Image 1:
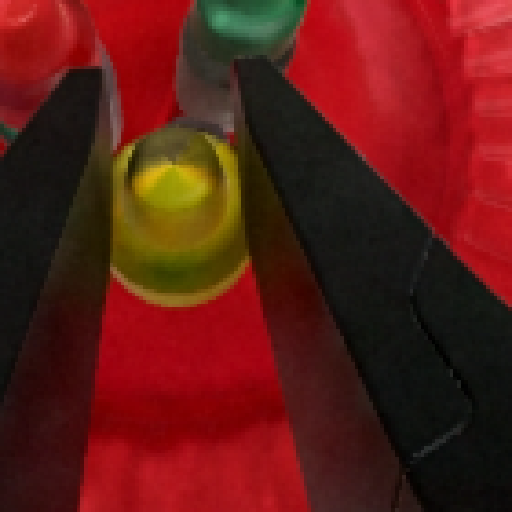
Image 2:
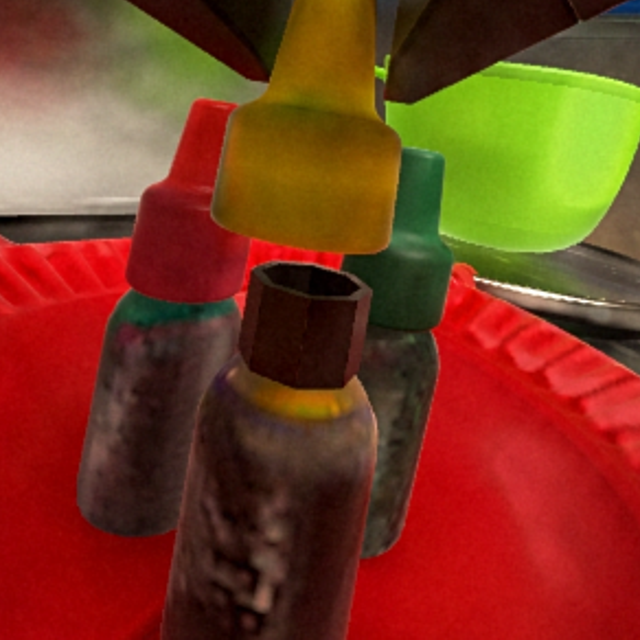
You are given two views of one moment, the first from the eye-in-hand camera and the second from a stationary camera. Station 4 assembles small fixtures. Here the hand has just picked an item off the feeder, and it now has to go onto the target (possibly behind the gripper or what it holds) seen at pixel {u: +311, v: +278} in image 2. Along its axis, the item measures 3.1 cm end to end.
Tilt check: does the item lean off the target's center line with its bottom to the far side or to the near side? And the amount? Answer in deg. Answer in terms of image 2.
2° to the near side
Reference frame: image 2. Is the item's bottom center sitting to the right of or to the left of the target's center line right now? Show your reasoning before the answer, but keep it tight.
Bottom at [298, 233], target at [311, 278]
Gap along the axis ≈ 7.7 mm
Pushed straight on, it lands at [287, 297]
Its miss has a component of 20.9 px left
Scale that way ≈ 7.86 px/mm
Offset = 20.9 / 7.86 = 2.7 mm
=> left
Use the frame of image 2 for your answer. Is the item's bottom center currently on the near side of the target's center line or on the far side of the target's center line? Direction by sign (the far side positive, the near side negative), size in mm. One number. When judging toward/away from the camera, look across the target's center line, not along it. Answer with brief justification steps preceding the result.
Image 2: bottom at [298, 233], target at [311, 278]
Image 1: bottom at [180, 227], target at [188, 168]
Let g be the gap along the axis, d the offset away from image 2's camera, and s the offset to the right in image 2
s ≈ -2.7 mm
In image 2 it looks 4.8 mm out along the axis: 0.96 g + 0.28 d = 4.8
In image 1 it looks -7.9 mm out along the axis: 0.22 g + 0.96 d + 0.17 s = -7.9
Solving: g = 7.8 mm, d = -9.5 mm
=> -9.5
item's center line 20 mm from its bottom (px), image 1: [176, 193]
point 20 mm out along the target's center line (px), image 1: [188, 133]
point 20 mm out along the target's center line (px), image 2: [336, 133]
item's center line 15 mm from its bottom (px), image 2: [318, 109]
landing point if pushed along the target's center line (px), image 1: [180, 235]
